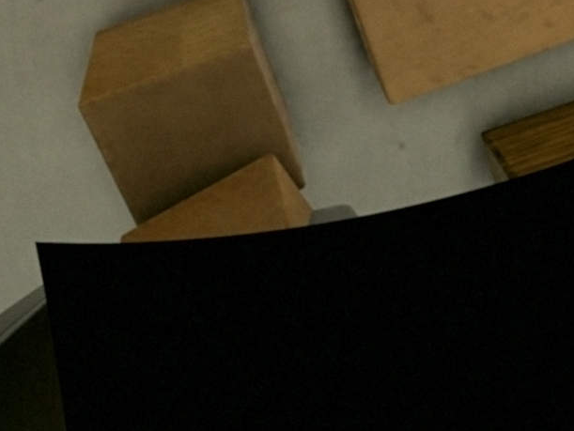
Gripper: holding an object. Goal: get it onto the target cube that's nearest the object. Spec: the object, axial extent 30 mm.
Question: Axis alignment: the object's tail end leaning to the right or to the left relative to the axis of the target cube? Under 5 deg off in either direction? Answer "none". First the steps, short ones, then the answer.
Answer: Leading end at [239, 250]
10 mm back along its center line: [245, 292]
If it were straight, that would be at [243, 290]
The difference has a component of 1.7 px to the right
At about 6.22 px/mm, that's 1.7 / 6.22 = 0.3 mm
Its tail end leans asin(0.3 / 10) = 2° that way, so its leading end points to the left
Answer: none
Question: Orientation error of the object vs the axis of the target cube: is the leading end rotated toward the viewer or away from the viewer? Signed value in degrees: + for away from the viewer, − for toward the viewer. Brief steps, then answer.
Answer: If it were straight, the object would be seen about 38° from end-on
It's seen about 41° from end-on
Its tail end leans 41 - 38 = 3° away from the viewer, so its leading end points toward the viewer
Answer: -3
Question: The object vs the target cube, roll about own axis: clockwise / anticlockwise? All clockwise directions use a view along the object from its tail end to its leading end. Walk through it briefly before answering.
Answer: Across its leading end, its midline runs from [166, 290] to [314, 210]
Matched to the target cube, that would run from [158, 279] to [321, 222]
So it's rolled about 11° anticlockwise
Answer: Anticlockwise
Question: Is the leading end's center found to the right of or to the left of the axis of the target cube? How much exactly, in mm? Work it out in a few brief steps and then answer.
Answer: Leading end at [239, 250], target cube at [195, 149]
Gap along the axis ≈ 3.0 mm
Pushed straight on, it lands at [238, 240]
Its miss has a component of 37.4 px to the right
Scale that way ≈ 5.87 px/mm
Offset = 37.4 / 5.87 = 6.4 mm
Answer: 6.4 mm right
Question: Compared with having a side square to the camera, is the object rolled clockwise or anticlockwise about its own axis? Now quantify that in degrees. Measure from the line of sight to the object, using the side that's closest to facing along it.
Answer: 25 deg anticlockwise
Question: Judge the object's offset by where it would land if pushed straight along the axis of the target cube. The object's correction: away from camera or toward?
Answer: Toward the camera.
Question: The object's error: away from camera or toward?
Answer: Away from the camera.
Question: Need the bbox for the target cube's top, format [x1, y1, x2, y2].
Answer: [73, 42, 308, 247]
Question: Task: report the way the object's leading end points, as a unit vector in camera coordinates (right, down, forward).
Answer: [-0.11, -0.40, 0.91]
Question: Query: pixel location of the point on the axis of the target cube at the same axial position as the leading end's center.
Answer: [195, 158]
